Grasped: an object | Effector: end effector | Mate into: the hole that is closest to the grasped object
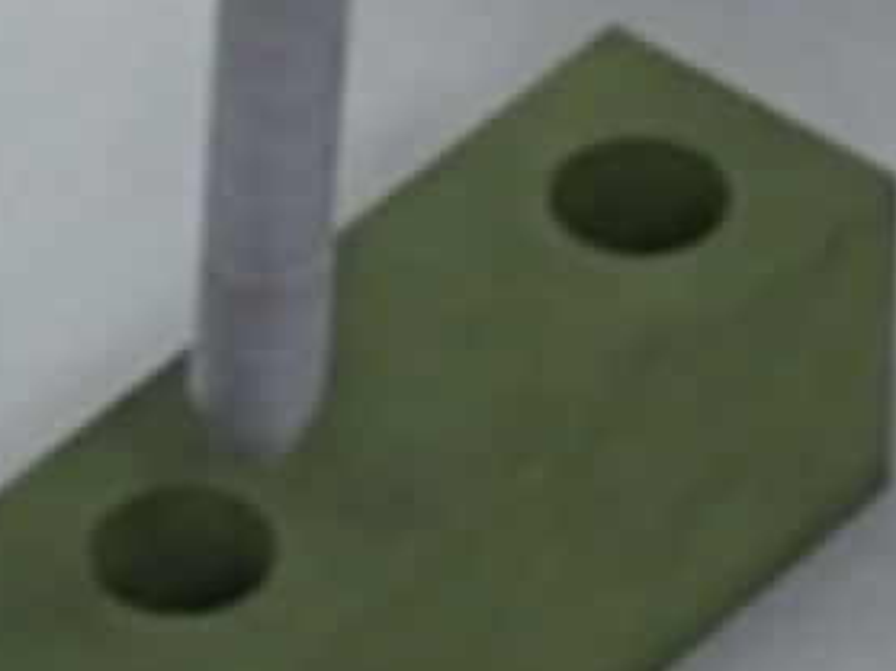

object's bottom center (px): (251, 444)
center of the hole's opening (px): (181, 551)
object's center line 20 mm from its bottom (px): (275, 110)
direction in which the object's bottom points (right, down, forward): [-0.02, 0.75, 0.66]
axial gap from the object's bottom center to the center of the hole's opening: 7 mm
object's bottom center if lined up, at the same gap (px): (178, 443)
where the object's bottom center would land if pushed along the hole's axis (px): (254, 552)
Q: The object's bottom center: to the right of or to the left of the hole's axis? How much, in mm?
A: right, 3 mm
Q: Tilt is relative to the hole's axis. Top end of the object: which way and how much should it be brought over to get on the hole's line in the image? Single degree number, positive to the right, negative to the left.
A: -4°
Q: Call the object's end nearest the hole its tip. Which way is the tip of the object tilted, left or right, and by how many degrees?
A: Left, 4 degrees
